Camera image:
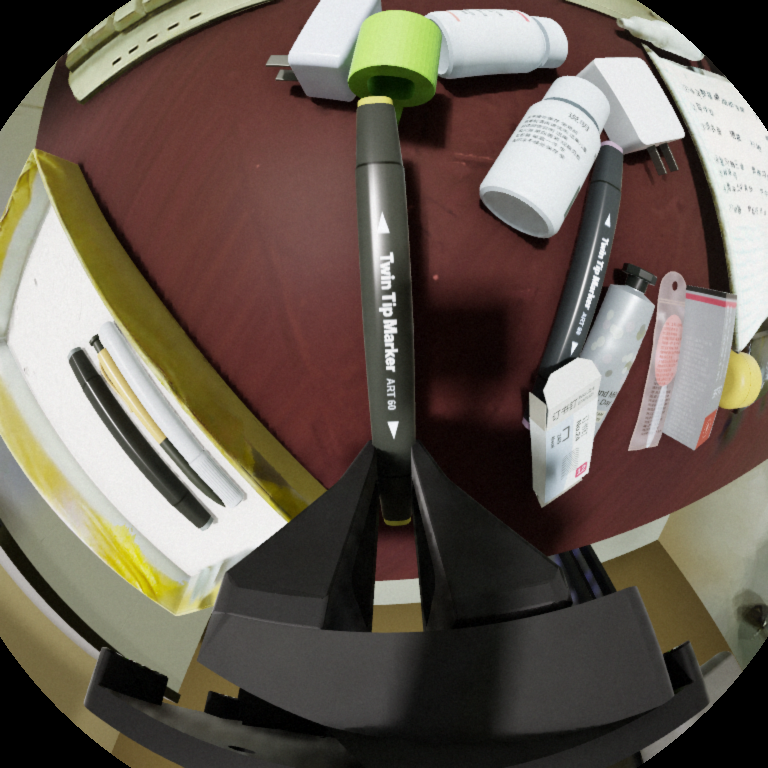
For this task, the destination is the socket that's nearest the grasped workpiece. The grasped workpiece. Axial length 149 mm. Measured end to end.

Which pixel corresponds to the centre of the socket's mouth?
(391, 88)
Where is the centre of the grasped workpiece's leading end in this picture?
(375, 103)
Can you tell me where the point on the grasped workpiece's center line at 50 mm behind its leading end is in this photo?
(384, 247)
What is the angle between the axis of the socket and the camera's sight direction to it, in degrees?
57°
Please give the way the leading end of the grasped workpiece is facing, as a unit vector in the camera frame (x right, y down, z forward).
[-0.06, -0.95, -0.32]
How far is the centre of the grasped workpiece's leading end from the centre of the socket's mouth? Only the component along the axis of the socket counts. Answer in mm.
9.6 mm
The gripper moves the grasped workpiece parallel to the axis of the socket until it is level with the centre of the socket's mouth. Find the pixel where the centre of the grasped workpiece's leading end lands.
(379, 81)
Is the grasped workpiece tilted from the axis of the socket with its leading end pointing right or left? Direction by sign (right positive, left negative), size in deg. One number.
-10
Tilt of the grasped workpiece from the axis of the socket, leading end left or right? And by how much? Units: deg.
left, 10°
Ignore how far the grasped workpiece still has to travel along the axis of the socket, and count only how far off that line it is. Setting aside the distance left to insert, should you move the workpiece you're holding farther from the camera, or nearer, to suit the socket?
Farther
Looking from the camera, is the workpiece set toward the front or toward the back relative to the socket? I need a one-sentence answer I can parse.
It is set toward the front.
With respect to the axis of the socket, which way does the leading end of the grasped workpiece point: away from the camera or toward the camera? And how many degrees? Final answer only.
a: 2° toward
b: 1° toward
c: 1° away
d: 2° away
d
